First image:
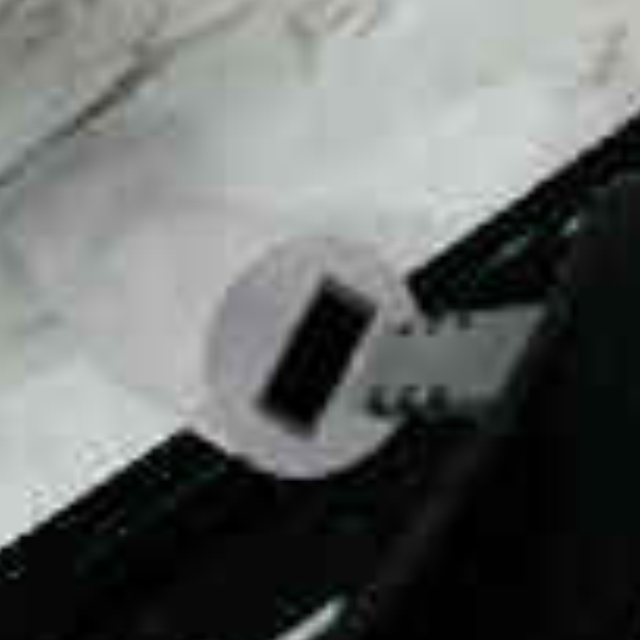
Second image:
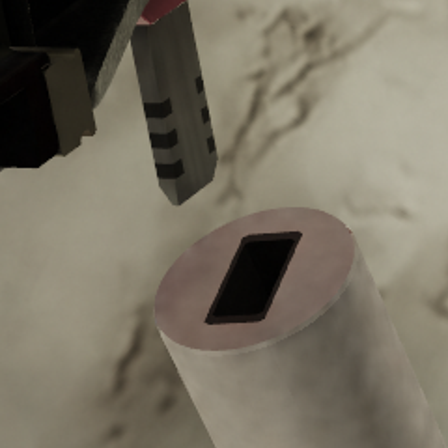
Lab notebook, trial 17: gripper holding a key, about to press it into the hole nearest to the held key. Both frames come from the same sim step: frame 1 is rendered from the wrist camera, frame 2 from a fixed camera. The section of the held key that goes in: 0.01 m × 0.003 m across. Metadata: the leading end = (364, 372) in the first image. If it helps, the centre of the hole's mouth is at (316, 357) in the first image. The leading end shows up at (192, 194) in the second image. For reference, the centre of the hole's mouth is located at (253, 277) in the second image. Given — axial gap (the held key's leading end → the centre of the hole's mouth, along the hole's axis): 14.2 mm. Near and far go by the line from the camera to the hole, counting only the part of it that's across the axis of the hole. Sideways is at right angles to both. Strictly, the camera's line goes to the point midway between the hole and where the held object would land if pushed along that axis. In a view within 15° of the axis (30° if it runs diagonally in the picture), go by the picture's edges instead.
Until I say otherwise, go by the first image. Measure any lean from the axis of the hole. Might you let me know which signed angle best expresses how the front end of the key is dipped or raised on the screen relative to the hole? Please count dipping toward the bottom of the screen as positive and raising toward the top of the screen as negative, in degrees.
+17°

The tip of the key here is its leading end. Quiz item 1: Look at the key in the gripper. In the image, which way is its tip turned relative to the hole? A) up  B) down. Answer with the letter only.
B

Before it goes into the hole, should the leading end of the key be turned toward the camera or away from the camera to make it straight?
away

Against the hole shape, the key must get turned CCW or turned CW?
CCW

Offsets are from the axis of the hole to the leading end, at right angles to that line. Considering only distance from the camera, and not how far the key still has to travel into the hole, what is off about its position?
It is too close to the camera

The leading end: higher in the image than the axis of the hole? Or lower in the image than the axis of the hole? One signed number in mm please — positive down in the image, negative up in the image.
0
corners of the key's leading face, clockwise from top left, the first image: (374, 328), (387, 340), (355, 416), (341, 405)
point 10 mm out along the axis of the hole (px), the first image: (364, 376)
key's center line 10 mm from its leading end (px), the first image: (436, 366)
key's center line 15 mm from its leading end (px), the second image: (170, 82)
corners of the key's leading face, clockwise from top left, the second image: (166, 208), (204, 179), (218, 180), (181, 208)
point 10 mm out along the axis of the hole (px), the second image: (226, 218)
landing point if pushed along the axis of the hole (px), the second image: (232, 278)
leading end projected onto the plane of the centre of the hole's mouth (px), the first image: (296, 345)

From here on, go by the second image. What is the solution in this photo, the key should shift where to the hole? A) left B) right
B

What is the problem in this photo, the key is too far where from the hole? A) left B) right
A
